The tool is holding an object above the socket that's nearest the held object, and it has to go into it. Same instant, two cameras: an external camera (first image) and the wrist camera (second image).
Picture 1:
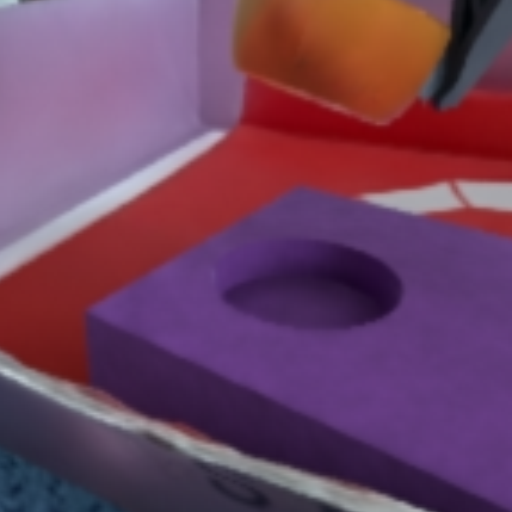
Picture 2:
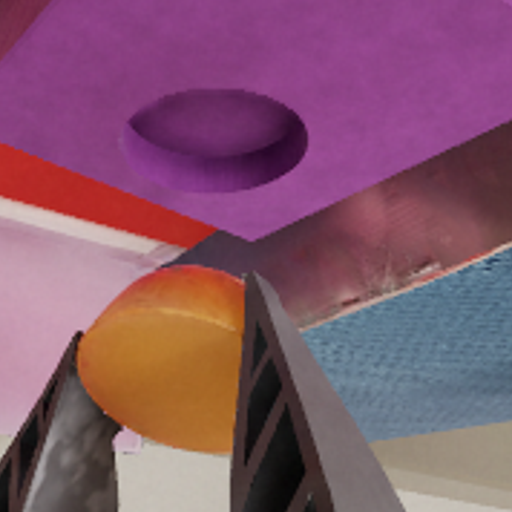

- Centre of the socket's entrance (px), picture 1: (304, 278)
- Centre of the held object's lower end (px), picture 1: (307, 96)
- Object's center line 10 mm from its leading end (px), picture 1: (331, 41)
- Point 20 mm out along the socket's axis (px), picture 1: (315, 188)
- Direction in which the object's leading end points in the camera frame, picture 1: [-0.34, 0.88, 0.32]
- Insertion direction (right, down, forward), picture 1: [0.04, 0.86, 0.51]
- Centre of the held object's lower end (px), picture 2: (201, 321)
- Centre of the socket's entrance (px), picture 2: (212, 147)
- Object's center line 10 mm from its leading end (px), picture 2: (190, 360)
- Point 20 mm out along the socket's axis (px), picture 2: (211, 233)
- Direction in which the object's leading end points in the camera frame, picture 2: [0.28, -0.68, 0.67]
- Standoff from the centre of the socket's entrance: 37.4 mm
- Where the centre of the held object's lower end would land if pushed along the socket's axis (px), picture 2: (204, 154)
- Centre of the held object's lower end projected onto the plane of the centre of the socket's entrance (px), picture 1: (288, 275)

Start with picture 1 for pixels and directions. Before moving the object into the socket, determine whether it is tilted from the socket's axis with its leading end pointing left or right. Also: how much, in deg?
Left, 18.4 degrees

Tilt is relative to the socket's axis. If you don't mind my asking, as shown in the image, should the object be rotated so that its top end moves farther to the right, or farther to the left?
Its top end should move 18.4° farther to the left.

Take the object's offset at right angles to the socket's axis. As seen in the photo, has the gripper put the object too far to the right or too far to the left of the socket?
It has put it too far to the left.

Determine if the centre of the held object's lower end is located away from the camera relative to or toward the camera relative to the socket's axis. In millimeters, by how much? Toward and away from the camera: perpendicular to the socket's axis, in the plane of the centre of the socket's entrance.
Away, 0.9 mm

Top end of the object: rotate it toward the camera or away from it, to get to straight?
Toward

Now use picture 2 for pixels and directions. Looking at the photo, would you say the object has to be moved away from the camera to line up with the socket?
No

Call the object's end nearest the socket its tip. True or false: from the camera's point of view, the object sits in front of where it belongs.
False

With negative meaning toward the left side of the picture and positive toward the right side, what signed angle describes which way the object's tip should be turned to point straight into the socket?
-10.9°

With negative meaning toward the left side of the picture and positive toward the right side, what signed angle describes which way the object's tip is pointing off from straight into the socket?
+10.9°
